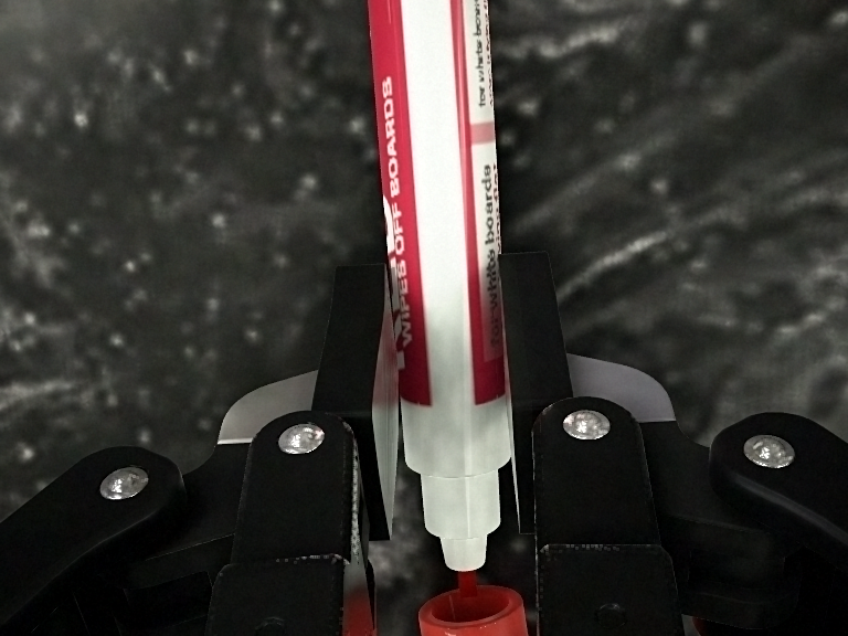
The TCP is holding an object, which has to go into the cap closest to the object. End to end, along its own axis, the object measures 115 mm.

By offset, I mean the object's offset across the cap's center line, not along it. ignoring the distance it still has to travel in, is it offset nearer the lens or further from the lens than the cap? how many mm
further from the lens, 1.6 mm
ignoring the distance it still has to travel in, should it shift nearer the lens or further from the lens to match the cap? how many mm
nearer the lens, 1.6 mm
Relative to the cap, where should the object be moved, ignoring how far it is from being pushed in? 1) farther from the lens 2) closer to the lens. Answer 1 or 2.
2
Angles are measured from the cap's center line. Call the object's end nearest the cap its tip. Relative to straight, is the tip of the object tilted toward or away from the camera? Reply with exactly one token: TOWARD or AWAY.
AWAY
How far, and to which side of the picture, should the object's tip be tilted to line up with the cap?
5° to the right
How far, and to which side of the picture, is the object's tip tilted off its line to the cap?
5° to the left
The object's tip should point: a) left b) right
b
